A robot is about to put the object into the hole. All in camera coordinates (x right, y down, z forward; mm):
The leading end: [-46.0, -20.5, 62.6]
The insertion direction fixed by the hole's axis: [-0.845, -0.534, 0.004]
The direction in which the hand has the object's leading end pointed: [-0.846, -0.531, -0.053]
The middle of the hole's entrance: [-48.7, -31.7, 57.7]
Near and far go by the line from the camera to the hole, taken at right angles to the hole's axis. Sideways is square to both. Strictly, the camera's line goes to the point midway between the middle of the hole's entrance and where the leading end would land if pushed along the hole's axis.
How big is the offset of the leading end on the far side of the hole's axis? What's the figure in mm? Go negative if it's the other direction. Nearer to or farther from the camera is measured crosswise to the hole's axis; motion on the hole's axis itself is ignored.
+5
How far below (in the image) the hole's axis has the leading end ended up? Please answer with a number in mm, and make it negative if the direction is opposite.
+8
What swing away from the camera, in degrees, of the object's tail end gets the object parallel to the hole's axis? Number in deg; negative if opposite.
-3
